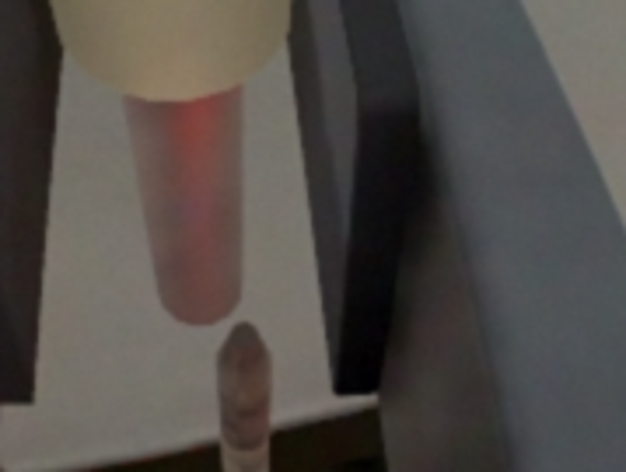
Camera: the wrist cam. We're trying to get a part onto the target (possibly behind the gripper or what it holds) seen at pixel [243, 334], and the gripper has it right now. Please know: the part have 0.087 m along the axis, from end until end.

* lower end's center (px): (200, 286)
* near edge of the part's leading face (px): (202, 326)
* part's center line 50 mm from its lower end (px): (183, 96)
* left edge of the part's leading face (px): (157, 288)
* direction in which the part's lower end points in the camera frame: [0.02, 0.56, 0.83]
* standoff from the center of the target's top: 0.0061 m
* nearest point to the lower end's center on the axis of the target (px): (243, 319)
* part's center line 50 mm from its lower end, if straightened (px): (179, 91)
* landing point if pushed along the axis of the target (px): (202, 302)
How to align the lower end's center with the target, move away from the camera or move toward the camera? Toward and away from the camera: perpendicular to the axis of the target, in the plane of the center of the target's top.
toward
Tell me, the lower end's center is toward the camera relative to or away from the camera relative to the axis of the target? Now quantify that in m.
away, 0.0055 m
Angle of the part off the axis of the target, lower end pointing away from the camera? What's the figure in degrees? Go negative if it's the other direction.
+1
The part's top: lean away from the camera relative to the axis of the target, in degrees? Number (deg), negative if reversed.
-1
